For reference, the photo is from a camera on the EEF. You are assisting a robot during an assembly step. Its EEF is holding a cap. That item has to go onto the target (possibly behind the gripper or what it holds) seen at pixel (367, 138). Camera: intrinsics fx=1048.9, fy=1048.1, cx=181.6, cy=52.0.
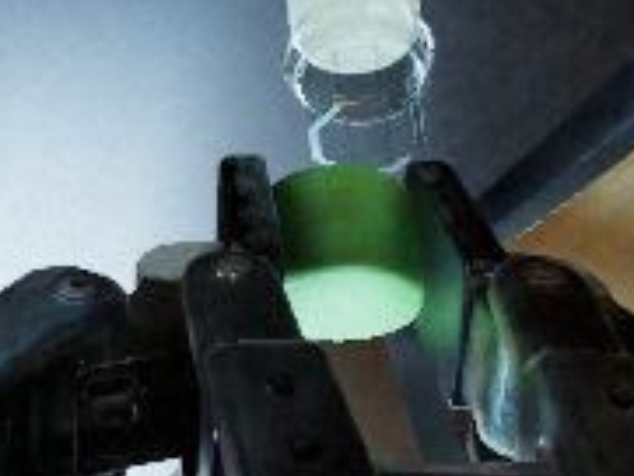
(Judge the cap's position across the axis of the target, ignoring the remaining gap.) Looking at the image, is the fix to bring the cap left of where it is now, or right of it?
The fix is to bring it right.
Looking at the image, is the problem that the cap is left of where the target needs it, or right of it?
It's left of it.
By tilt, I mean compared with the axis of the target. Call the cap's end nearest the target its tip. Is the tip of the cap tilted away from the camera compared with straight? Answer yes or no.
no
